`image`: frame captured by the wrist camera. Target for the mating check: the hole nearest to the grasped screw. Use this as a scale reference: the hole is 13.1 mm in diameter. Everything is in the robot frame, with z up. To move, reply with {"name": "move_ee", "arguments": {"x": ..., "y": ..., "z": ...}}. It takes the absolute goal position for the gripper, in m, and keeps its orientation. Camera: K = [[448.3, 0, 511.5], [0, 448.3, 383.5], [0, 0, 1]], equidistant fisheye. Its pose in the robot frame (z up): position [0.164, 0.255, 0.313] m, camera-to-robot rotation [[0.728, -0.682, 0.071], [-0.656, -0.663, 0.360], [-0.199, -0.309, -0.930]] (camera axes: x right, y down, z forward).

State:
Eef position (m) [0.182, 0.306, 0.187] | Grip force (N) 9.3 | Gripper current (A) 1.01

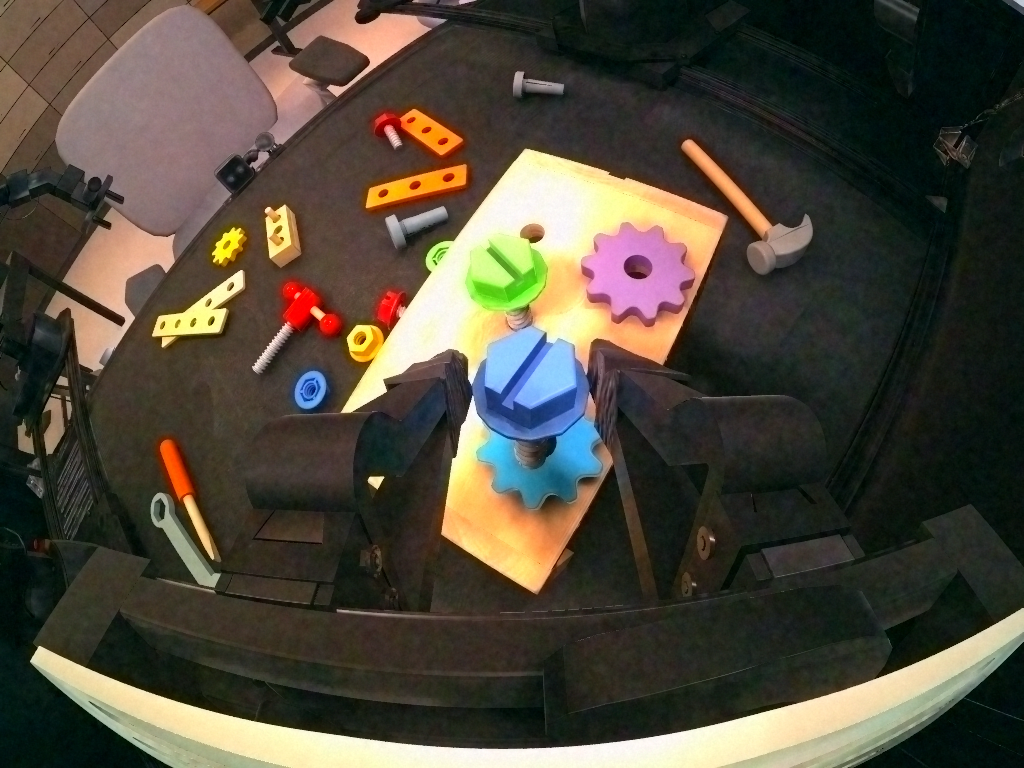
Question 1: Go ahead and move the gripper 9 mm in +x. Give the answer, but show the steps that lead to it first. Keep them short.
Now at [0.182, 0.306, 0.187]
Move by [0.009, 0.000, 0.000]
x: 0.182 + 0.009 = 0.191
y: 0.306 + 0.000 = 0.306
z: 0.187 + 0.000 = 0.187
So: {"name": "move_ee", "arguments": {"x": 0.191, "y": 0.306, "z": 0.187}}

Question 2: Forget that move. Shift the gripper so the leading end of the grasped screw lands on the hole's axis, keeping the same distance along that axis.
{"name": "move_ee", "arguments": {"x": 0.188, "y": 0.310, "z": 0.187}}
